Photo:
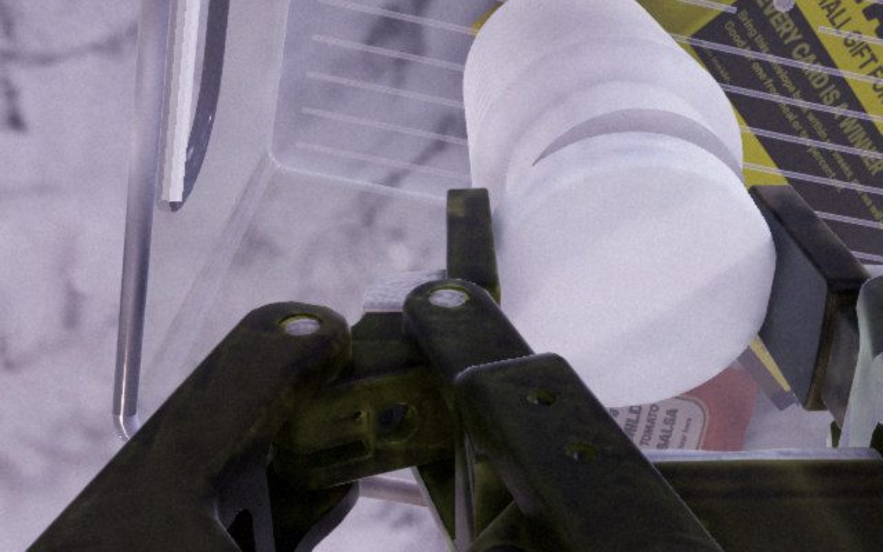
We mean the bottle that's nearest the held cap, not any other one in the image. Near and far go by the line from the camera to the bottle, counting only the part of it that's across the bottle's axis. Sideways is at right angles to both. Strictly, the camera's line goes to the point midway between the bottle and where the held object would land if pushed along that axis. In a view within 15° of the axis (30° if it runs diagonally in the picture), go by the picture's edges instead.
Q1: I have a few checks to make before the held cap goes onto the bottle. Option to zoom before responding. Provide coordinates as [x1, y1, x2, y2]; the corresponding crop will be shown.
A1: [343, 0, 883, 540]
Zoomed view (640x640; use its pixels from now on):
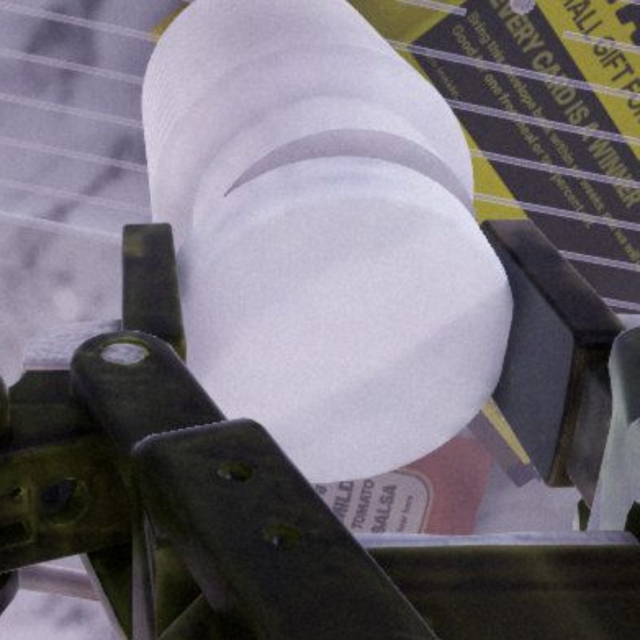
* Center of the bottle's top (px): [339, 263]
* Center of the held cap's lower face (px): [326, 307]
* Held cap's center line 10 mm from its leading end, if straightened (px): [339, 339]
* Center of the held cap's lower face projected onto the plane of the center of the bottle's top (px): [318, 288]
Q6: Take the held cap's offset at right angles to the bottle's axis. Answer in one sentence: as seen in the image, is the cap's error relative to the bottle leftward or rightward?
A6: Its error is leftward.
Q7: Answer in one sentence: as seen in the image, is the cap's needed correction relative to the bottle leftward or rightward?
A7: Its needed correction is rightward.
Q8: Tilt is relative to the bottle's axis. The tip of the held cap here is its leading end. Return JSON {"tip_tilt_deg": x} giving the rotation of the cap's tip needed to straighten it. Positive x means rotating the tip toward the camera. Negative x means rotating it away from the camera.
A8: {"tip_tilt_deg": -5}
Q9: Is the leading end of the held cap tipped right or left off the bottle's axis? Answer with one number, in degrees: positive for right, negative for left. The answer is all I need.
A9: 2
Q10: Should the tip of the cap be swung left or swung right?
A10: It should be swung left.
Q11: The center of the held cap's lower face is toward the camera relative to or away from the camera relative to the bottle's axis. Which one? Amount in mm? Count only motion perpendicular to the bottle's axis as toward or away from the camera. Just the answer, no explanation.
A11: Away, 2.3 mm
